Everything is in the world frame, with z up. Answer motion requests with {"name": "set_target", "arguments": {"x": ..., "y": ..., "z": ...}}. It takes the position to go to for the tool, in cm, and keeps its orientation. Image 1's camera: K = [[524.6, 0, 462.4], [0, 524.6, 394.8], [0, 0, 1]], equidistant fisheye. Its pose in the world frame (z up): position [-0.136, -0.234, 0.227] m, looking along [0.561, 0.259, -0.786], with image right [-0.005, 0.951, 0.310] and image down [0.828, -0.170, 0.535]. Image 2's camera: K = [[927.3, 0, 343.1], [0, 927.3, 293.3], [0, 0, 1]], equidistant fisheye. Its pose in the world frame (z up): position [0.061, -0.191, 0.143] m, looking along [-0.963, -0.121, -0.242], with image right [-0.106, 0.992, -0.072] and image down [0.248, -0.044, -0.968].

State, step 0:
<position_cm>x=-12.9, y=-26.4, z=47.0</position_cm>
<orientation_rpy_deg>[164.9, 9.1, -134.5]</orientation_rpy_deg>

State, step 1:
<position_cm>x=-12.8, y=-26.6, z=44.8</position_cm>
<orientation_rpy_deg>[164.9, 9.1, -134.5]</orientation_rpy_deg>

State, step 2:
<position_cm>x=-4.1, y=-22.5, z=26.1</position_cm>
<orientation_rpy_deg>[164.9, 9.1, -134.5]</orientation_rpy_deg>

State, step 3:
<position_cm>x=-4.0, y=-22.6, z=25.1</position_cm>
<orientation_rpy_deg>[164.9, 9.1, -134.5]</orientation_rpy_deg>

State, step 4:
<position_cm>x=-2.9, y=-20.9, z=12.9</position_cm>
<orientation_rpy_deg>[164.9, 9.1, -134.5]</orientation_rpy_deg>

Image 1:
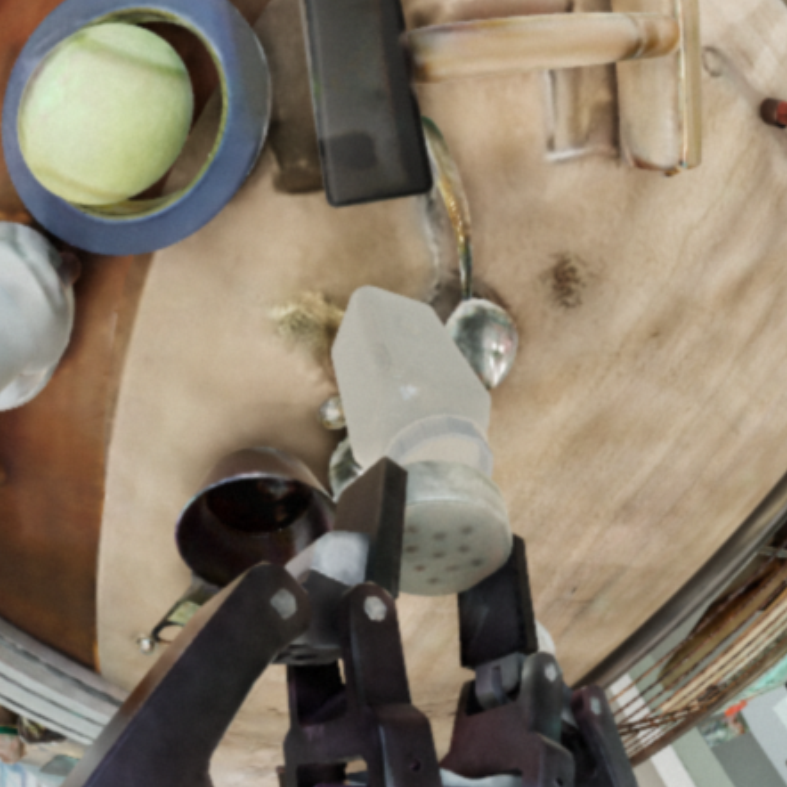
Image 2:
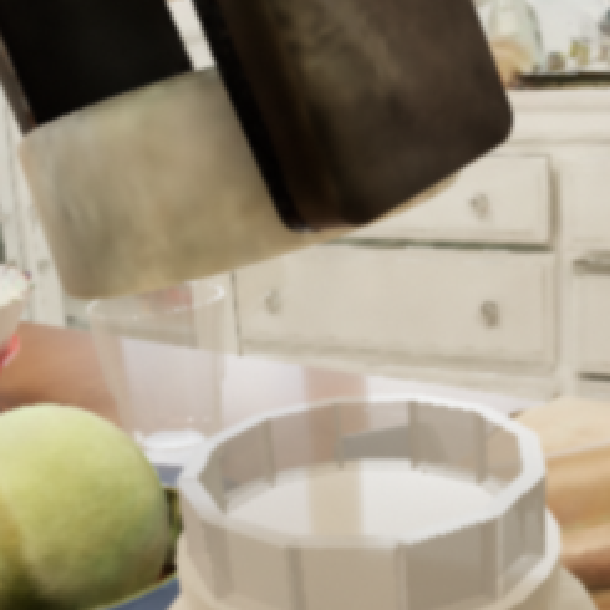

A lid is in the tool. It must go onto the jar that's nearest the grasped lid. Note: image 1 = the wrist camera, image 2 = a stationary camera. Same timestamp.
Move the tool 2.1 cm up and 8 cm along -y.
{"name": "set_target", "arguments": {"x": -2.9, "y": -28.9, "z": 15.0}}
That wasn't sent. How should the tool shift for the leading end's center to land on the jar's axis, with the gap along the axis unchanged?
{"name": "set_target", "arguments": {"x": -2.2, "y": -20.0, "z": 12.9}}
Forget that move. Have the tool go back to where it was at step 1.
{"name": "set_target", "arguments": {"x": -12.8, "y": -26.6, "z": 44.8}}
